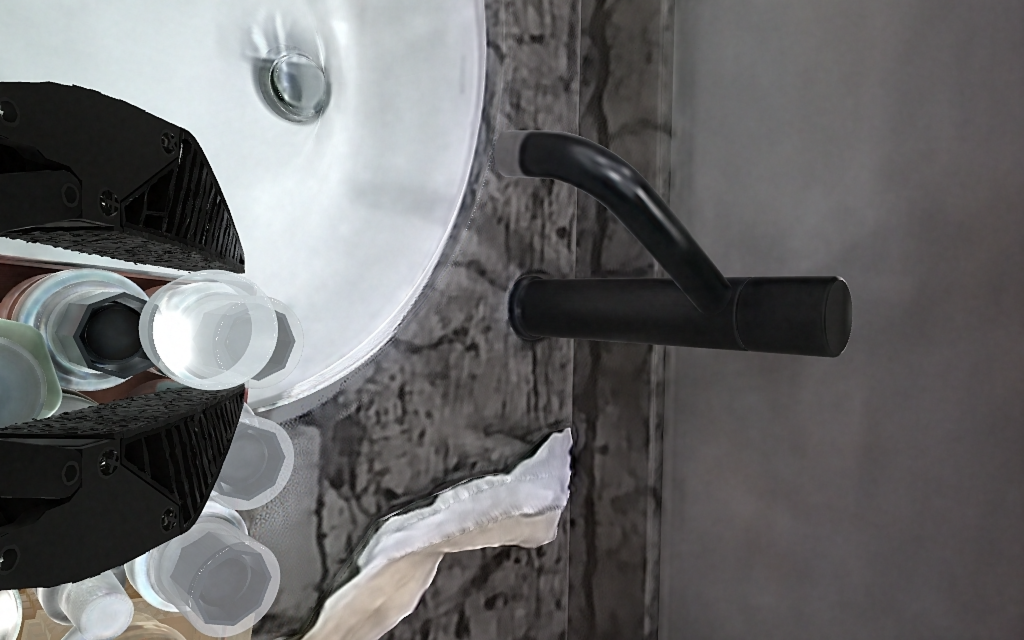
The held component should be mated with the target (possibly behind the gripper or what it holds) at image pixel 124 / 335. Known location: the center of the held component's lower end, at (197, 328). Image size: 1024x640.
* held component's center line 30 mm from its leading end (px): (212, 329)
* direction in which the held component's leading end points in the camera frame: [-0.54, 0.00, 0.84]
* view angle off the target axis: 14 degrees

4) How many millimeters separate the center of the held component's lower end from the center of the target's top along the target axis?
Unclear from nearly end-on: probably 8 to 32 mm. A look from the side would help.
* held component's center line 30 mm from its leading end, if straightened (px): (237, 333)
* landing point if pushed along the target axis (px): (184, 326)

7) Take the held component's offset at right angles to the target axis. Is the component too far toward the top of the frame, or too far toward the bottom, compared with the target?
Too far toward the top

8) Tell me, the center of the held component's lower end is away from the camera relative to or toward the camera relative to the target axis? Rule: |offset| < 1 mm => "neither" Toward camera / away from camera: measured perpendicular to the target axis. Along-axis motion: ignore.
away

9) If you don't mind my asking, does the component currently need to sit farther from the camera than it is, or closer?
closer

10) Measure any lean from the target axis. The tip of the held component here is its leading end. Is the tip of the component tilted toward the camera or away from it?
away

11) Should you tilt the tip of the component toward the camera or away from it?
toward
